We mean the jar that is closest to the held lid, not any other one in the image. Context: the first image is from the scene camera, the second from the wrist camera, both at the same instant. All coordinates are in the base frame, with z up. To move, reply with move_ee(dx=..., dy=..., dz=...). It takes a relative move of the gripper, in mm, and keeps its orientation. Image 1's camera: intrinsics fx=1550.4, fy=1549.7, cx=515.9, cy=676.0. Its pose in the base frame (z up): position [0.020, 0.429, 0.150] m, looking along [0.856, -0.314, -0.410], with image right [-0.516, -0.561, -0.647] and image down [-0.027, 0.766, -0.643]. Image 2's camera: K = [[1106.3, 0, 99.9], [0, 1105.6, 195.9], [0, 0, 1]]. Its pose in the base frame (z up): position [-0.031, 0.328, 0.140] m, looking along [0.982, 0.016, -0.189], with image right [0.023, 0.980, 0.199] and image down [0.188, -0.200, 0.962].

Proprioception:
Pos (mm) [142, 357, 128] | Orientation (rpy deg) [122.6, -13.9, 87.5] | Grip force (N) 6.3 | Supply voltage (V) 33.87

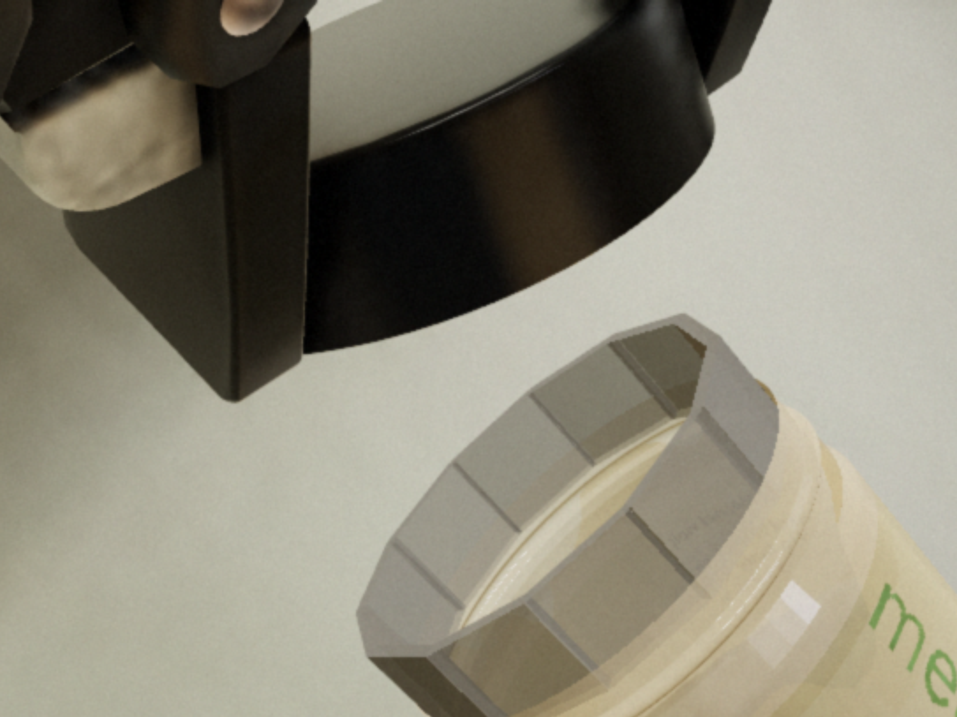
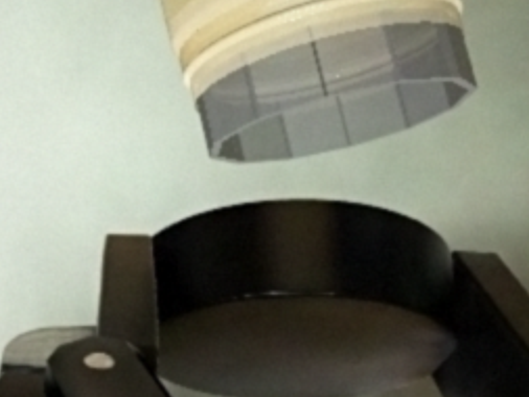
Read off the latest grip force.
6.3 N
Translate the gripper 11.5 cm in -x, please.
move_ee(dx=-115, dy=0, dz=0)
